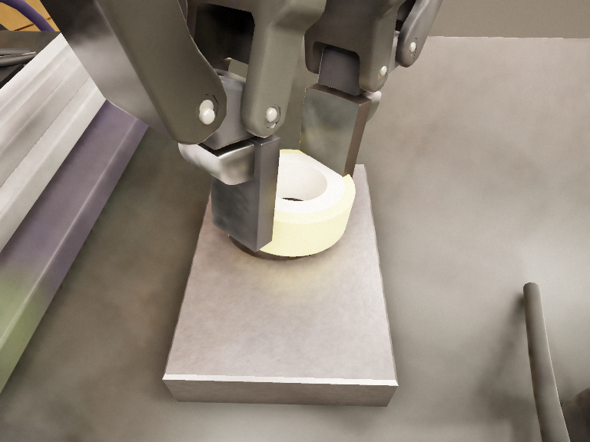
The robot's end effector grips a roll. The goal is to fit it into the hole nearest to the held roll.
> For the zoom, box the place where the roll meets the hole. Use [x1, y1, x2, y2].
[130, 130, 390, 390]
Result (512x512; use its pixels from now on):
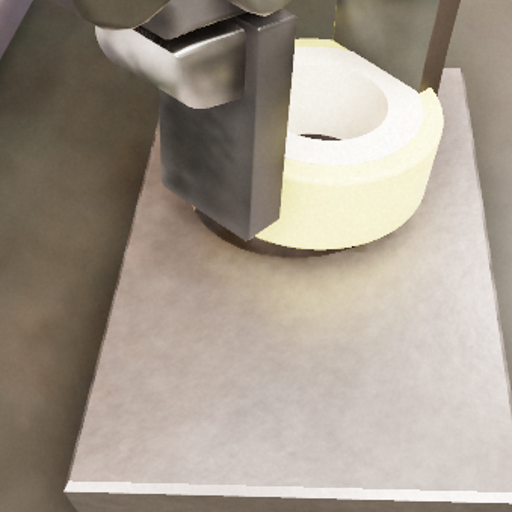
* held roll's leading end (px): (313, 170)

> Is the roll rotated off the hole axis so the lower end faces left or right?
left
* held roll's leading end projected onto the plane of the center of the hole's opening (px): (313, 182)
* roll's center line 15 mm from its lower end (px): (324, 108)

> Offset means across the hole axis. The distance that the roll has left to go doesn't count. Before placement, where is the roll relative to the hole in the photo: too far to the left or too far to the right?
It's too far to the right.

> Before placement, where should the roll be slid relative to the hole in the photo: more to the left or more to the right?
It should be slid more to the left.
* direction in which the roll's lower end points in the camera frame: [-0.13, 0.71, 0.69]

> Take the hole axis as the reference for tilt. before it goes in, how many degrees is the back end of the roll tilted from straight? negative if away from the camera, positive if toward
-3°
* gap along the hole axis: 3.3 mm

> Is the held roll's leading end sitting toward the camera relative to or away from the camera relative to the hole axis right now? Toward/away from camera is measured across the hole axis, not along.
toward
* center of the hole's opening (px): (304, 169)
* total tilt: 9°
